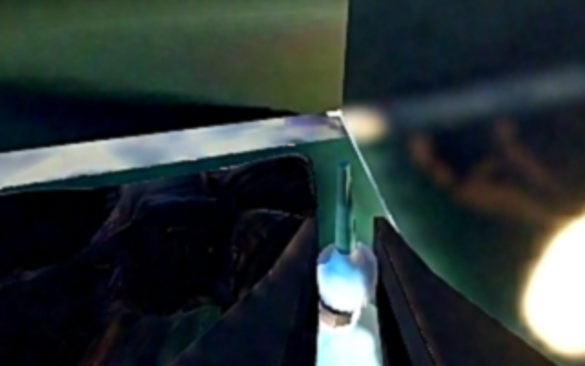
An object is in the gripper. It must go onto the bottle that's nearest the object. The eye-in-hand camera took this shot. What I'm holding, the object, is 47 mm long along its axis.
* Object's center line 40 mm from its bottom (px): (343, 186)
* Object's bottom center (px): (347, 284)
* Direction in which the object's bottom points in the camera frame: [0.03, 0.72, 0.69]
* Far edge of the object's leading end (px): (353, 258)
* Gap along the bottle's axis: 5.6 mm
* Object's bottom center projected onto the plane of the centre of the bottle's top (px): (345, 294)
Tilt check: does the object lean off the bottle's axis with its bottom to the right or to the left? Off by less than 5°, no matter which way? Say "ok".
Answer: Right
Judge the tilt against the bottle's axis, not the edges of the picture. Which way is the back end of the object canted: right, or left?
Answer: It's canted left.
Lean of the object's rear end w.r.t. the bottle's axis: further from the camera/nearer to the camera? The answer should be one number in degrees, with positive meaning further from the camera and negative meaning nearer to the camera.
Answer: -3
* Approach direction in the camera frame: [-0.12, 0.73, 0.67]
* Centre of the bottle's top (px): (338, 294)
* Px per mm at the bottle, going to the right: 3.6
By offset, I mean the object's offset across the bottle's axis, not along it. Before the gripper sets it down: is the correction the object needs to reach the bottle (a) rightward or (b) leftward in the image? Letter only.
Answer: b
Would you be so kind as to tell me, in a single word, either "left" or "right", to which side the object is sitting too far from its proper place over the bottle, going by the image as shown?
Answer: right
